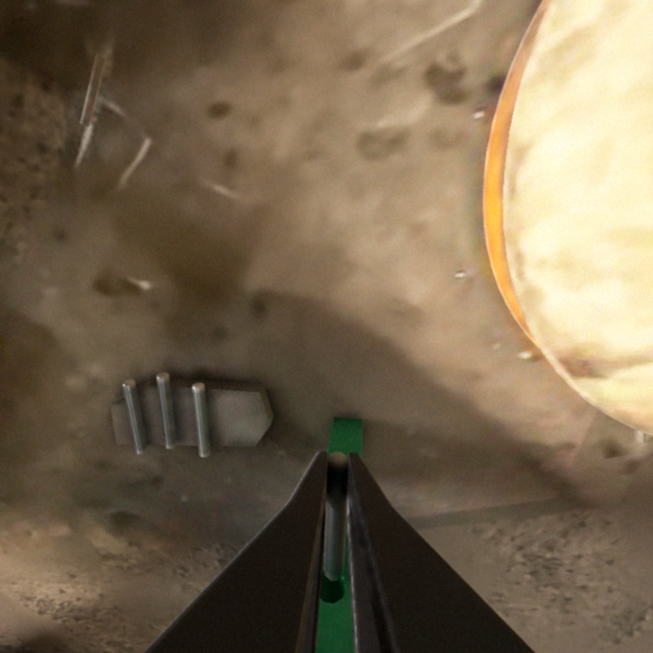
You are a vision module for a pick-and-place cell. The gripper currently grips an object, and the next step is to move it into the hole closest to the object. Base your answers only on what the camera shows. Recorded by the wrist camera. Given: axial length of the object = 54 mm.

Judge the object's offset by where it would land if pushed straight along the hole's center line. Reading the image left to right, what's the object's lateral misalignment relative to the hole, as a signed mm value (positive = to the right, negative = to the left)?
+1 mm
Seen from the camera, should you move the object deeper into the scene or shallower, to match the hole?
Shallower
